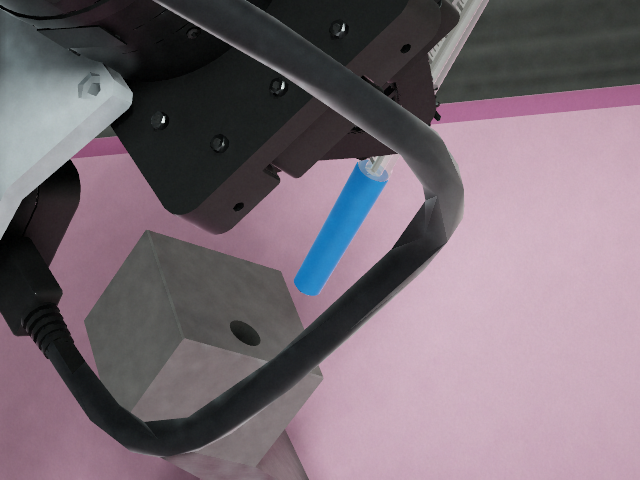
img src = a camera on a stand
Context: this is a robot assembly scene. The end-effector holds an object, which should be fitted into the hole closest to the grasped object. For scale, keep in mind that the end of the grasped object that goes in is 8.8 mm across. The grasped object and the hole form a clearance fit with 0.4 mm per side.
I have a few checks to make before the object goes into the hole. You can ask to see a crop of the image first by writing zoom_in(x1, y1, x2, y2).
zoom_in(190, 170, 440, 420)
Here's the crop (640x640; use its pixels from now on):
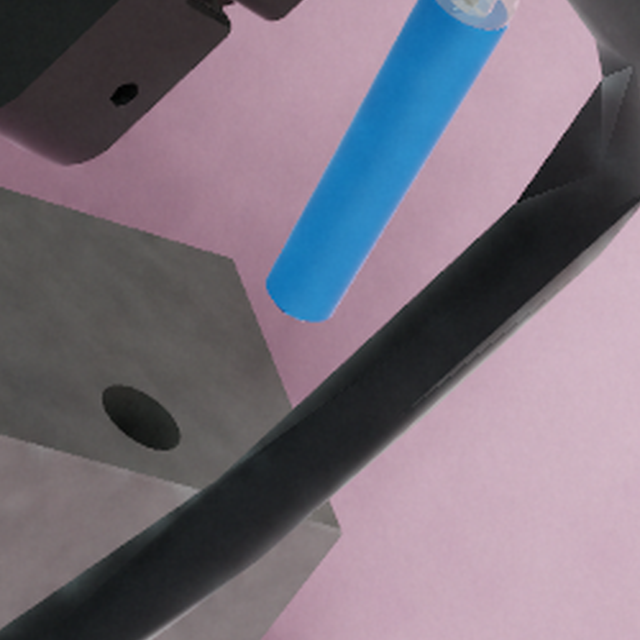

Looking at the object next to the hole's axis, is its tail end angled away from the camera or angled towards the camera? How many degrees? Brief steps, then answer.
If it were straight, the object would be seen about 62° from end-on
It's seen about 56° from end-on
Its tail end leans 62 - 56 = 6° towards the camera, so its leading end points away from the camera
So: 6 deg towards

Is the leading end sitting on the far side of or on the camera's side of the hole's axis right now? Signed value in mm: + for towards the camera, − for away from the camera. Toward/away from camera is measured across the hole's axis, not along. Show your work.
Leading end at (296, 301), hole at (141, 417)
Gap along the axis ≈ 23.2 mm
Pushed straight in, it lands at (179, 458)
Its miss has a component of 10.2 px towards the camera
Scale that way ≈ 4.74 px/mm
Offset = 10.2 / 4.74 = 2.2 mm
So: 2.2

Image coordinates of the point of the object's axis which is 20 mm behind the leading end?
(378, 158)

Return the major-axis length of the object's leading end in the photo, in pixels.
76

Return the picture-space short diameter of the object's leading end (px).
42

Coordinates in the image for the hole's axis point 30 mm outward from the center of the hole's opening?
(292, 213)
